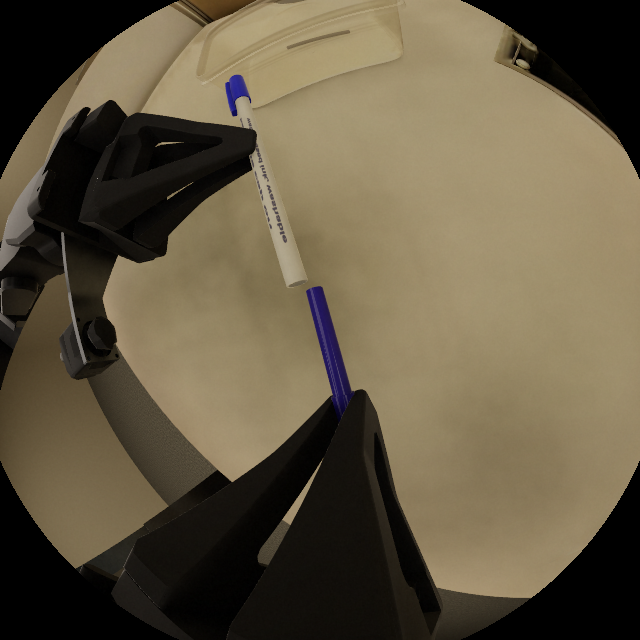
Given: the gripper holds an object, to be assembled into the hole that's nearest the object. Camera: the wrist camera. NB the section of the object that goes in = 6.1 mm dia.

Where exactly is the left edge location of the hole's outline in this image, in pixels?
(288, 286)

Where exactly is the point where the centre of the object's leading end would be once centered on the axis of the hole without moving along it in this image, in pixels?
(301, 296)

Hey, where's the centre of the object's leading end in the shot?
(314, 289)

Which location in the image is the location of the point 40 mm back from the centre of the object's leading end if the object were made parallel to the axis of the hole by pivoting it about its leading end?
(349, 398)

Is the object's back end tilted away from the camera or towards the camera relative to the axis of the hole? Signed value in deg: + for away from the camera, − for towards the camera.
-8

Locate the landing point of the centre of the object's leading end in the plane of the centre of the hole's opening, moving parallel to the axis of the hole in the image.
(310, 276)

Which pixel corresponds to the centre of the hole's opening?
(297, 283)

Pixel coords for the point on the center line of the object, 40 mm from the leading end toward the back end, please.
(345, 404)

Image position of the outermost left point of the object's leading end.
(305, 292)

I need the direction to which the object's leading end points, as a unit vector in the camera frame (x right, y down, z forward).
[-0.25, -0.95, 0.19]
